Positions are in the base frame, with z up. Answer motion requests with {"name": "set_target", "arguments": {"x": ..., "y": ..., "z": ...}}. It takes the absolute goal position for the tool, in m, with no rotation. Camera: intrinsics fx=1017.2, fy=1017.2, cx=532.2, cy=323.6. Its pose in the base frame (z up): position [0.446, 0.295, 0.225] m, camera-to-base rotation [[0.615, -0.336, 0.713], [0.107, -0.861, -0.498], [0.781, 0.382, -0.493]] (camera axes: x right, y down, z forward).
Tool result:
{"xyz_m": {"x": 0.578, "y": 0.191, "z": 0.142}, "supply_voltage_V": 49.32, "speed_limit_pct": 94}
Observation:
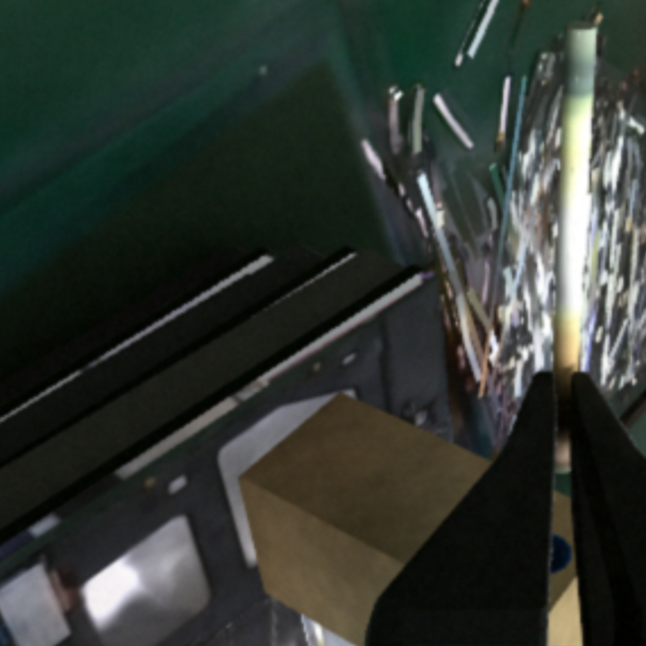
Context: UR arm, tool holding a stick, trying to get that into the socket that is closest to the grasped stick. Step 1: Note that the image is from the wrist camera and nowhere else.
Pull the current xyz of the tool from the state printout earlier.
{"x": 0.578, "y": 0.191, "z": 0.142}

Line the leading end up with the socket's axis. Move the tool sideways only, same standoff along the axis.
{"name": "set_target", "arguments": {"x": 0.577, "y": 0.191, "z": 0.140}}

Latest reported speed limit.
94%
